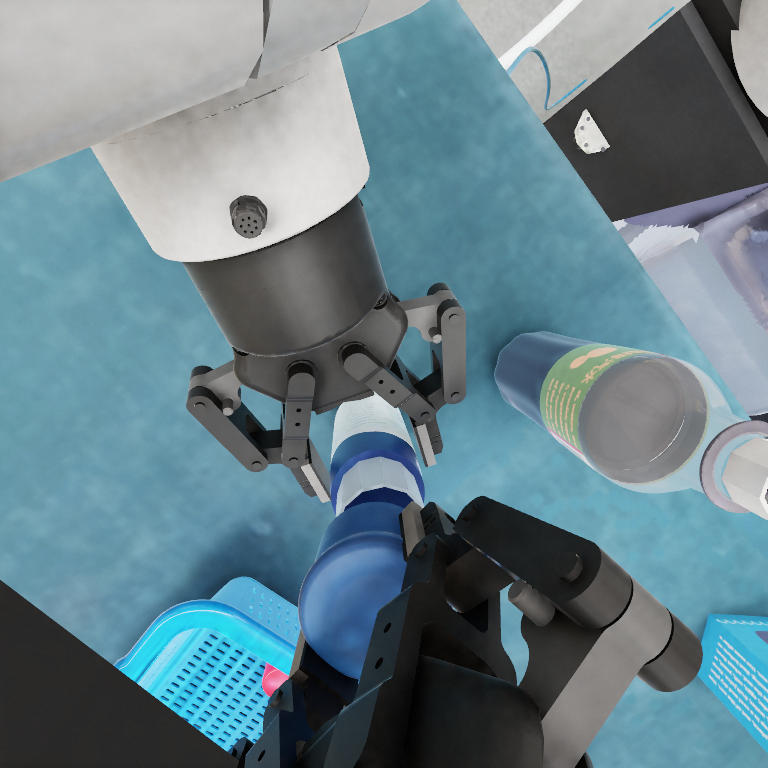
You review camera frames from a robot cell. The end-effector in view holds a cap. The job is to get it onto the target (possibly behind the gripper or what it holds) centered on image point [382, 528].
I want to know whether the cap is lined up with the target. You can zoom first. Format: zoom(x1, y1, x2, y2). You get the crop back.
zoom(220, 390, 470, 640)
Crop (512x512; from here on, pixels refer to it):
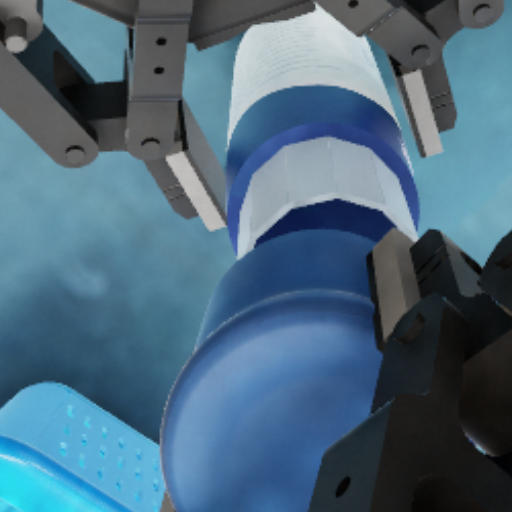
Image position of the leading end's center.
[320, 343]
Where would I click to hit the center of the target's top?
[332, 283]
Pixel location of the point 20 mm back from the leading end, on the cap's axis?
[319, 399]
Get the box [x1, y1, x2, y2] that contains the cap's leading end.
[201, 228, 440, 453]
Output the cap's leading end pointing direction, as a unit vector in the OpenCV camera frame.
[0.00, -0.14, 0.99]
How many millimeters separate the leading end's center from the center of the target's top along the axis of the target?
17.3 mm
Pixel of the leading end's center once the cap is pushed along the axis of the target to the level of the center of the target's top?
[316, 299]
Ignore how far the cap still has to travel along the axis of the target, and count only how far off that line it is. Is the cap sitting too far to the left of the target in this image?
Yes
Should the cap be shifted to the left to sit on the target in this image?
No
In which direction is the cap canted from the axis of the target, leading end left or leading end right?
right
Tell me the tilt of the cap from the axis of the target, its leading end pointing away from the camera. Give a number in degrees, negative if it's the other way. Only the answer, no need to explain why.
3
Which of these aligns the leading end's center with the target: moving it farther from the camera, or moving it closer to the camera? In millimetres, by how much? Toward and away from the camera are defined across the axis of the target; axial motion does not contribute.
3.1 mm closer
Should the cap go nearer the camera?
Yes
